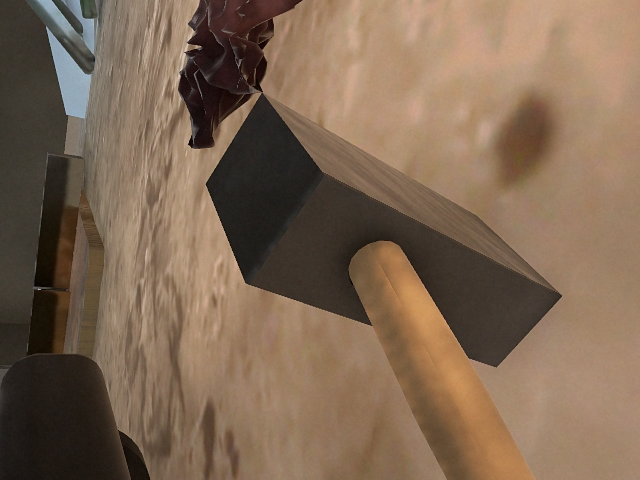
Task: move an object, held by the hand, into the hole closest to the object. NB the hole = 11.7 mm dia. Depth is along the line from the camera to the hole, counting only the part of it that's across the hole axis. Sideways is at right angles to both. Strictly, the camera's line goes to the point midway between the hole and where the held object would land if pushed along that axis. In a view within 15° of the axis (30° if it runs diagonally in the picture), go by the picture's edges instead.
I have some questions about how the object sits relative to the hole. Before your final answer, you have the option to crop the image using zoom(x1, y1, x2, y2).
zoom(240, 150, 510, 420)
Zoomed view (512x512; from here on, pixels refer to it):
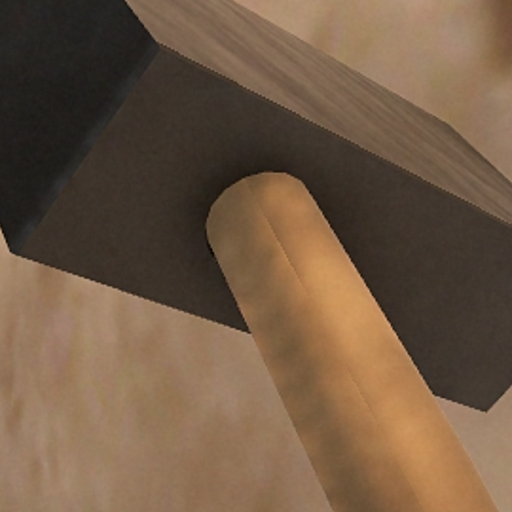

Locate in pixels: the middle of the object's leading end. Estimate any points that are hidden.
(259, 217)

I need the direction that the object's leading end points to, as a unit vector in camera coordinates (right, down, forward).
[-0.25, -0.58, 0.78]

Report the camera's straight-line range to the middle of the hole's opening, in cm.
10.9 cm

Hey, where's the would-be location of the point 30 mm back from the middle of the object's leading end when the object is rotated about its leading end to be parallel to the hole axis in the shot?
(425, 448)

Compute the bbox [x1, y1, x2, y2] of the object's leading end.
[205, 171, 311, 260]

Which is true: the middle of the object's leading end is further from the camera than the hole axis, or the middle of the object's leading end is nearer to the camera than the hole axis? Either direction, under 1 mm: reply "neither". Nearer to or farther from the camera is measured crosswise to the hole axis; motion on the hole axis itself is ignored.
Nearer

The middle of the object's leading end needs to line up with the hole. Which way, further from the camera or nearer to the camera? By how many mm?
Further, 3 mm

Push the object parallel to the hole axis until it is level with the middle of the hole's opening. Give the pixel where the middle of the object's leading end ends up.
(248, 202)

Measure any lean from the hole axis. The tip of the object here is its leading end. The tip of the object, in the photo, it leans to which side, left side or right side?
right

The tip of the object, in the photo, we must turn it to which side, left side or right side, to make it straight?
left

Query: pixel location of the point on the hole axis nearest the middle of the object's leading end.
(270, 238)

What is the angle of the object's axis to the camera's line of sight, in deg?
43 deg
